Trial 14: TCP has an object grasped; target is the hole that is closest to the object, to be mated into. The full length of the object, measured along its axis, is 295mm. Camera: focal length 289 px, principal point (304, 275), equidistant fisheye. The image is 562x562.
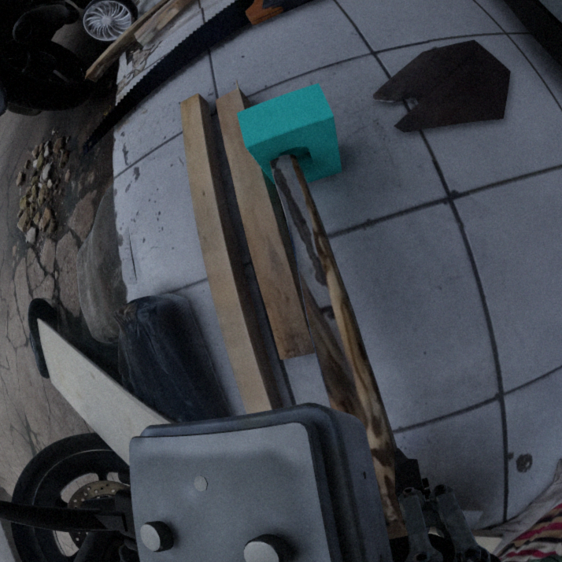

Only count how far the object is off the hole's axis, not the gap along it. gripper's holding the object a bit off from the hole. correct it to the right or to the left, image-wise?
to the right
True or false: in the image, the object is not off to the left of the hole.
False
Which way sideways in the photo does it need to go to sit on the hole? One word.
right
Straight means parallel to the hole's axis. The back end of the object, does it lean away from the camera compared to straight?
No
